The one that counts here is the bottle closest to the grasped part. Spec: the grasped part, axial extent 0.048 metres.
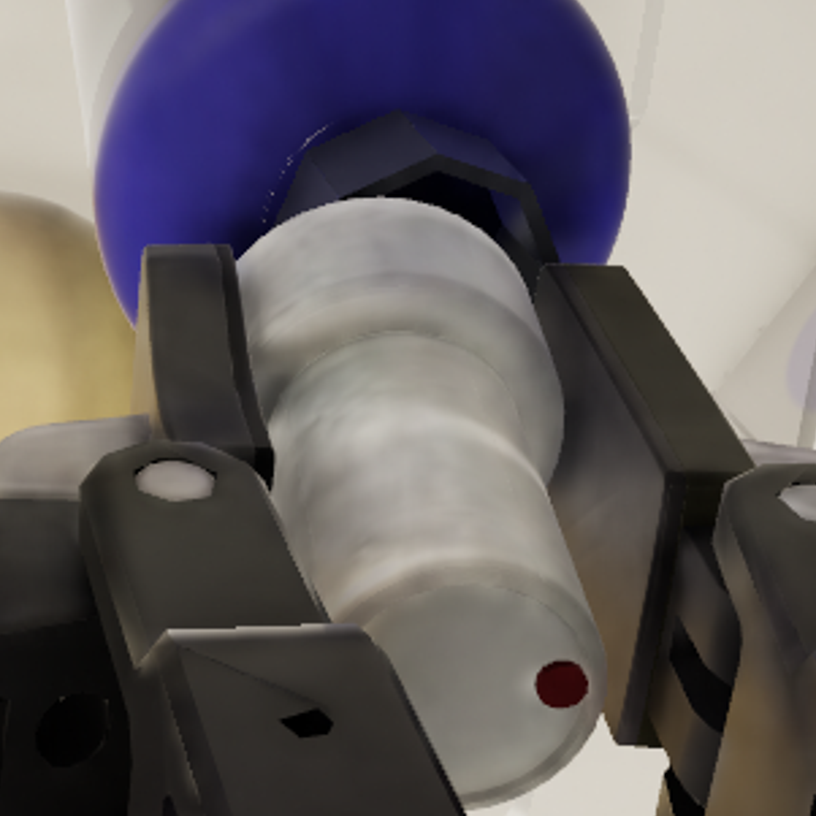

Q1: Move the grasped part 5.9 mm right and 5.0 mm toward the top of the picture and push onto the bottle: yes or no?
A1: No. Swing the grasped part's back end 6° right, pivoting on its leading end. Then make that move, and push it straight on.
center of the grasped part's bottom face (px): [366, 350]
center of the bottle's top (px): [432, 282]
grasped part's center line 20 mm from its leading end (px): [408, 470]
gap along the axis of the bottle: 2.1 mm
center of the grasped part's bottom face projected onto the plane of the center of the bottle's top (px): [360, 339]
